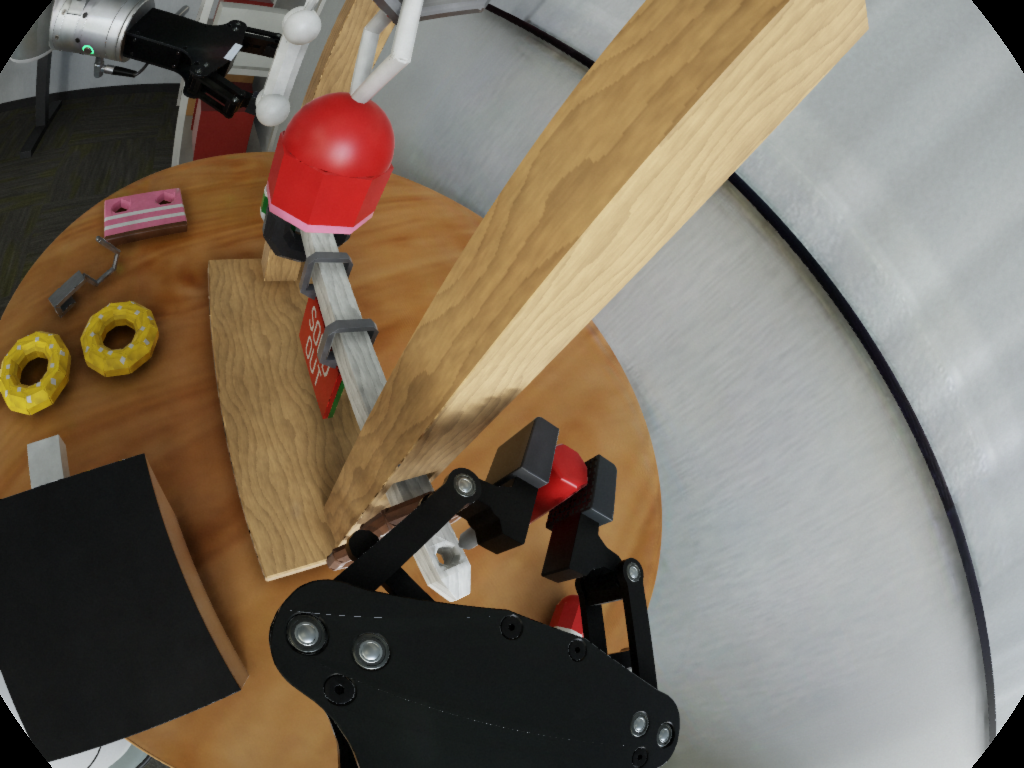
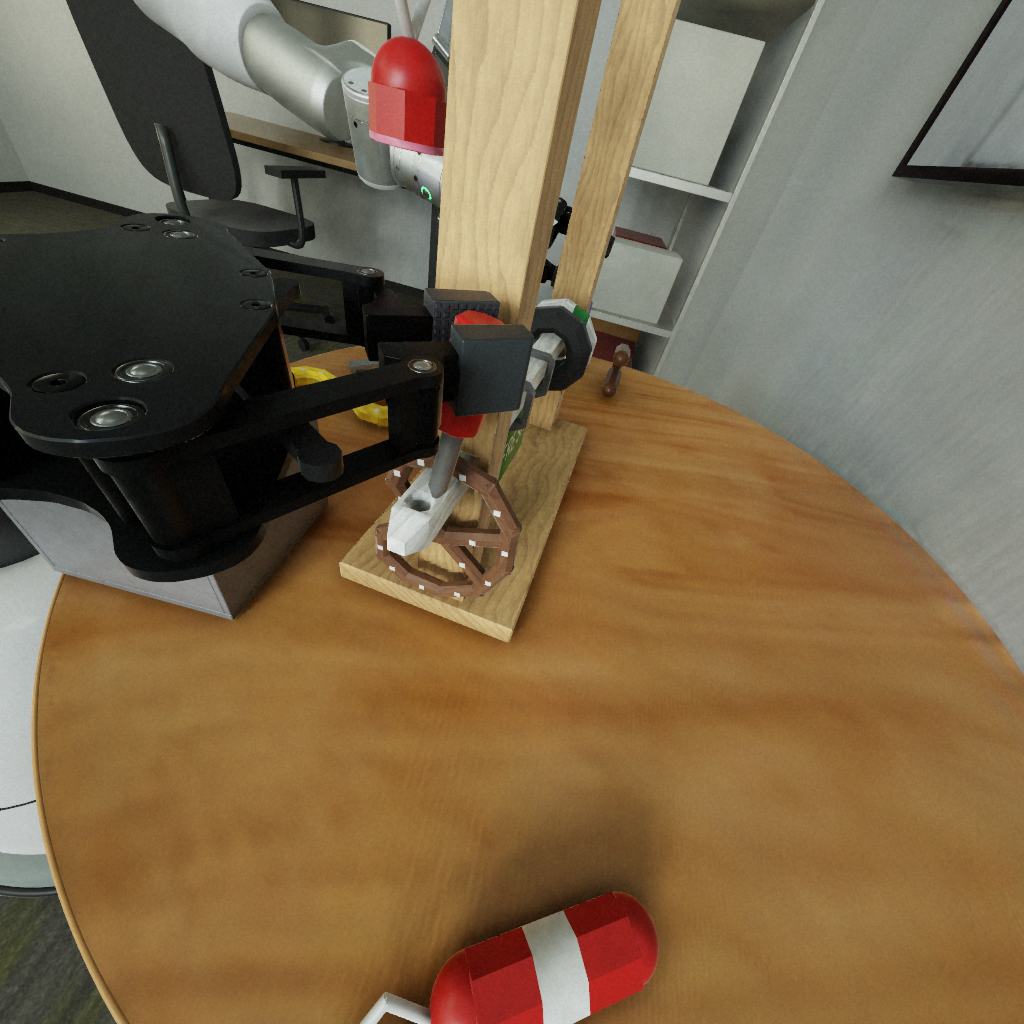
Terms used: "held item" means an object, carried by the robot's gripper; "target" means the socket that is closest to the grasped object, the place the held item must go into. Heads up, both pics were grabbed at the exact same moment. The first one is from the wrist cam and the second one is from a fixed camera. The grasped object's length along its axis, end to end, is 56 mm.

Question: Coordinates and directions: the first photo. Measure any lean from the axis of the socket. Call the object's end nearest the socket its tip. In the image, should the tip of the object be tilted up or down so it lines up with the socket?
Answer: up
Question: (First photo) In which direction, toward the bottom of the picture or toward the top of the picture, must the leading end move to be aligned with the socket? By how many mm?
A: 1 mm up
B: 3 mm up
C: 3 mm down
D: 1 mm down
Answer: C
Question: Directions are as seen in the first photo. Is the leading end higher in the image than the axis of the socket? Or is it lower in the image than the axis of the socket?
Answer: Higher
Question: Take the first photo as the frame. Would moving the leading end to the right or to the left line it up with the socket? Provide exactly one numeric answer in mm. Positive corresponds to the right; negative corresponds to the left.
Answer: -3
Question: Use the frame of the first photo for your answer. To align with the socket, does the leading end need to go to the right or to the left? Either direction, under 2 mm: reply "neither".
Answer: Left
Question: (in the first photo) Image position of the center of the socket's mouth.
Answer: (447, 554)
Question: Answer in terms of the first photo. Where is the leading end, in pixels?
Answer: (461, 545)
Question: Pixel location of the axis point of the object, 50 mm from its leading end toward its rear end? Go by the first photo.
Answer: (556, 475)
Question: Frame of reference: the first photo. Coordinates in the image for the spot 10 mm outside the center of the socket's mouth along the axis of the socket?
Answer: (459, 547)
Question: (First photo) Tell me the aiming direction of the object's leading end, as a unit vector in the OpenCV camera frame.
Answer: [-0.58, 0.62, 0.53]
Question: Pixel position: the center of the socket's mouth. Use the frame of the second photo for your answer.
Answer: (420, 501)
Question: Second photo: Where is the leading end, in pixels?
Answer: (435, 496)
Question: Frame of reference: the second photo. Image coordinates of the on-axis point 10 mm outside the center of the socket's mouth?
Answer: (422, 477)
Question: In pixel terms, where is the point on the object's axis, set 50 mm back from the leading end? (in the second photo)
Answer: (478, 345)
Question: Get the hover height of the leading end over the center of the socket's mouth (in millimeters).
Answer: 4 mm
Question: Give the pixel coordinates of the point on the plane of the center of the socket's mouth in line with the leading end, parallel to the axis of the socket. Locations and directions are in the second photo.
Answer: (434, 504)
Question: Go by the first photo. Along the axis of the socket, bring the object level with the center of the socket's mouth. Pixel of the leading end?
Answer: (457, 547)
